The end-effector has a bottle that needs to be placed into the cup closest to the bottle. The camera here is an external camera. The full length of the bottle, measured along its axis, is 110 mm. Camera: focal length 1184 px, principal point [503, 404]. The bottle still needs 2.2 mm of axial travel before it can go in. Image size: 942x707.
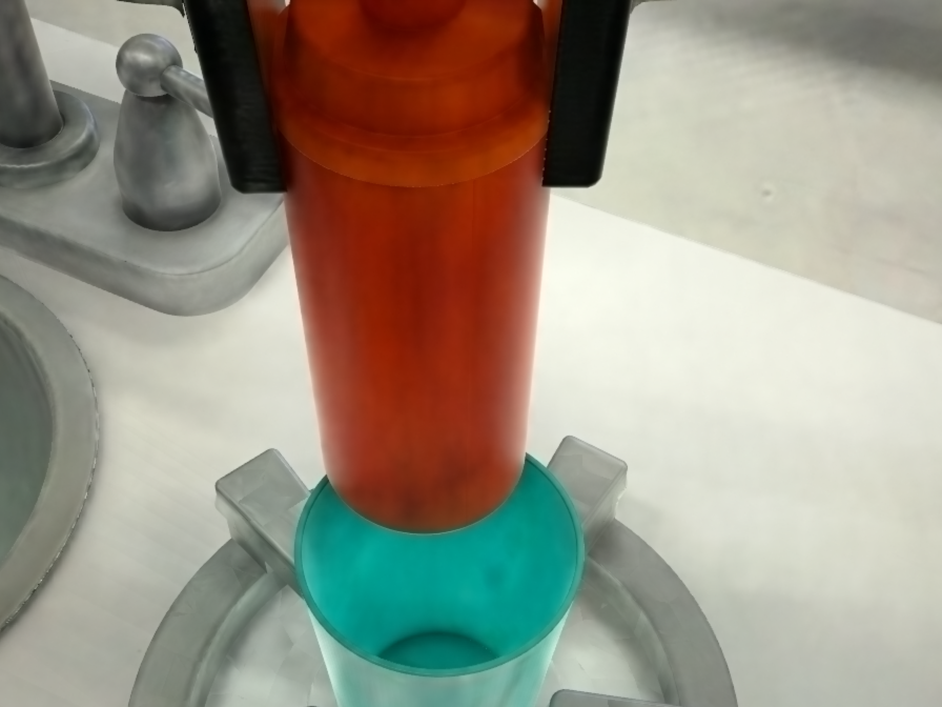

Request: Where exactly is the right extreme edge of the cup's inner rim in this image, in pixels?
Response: [577, 542]

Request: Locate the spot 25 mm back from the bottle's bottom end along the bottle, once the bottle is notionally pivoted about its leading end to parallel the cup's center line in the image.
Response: [424, 359]

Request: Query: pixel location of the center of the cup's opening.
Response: [440, 541]

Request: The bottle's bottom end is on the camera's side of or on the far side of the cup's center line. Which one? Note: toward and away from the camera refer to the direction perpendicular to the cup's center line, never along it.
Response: Far side

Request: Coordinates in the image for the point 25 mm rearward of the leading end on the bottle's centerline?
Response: [426, 360]

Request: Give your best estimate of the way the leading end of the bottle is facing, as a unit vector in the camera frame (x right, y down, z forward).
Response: [-0.06, 0.62, 0.78]

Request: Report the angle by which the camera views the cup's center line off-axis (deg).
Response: 32

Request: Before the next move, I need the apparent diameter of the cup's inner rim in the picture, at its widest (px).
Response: 274

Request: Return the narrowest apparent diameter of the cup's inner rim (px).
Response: 233

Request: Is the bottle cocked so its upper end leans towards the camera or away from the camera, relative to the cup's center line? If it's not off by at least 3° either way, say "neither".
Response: neither

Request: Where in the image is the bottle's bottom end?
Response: [424, 453]

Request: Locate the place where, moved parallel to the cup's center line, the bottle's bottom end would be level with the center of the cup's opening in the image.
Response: [424, 460]
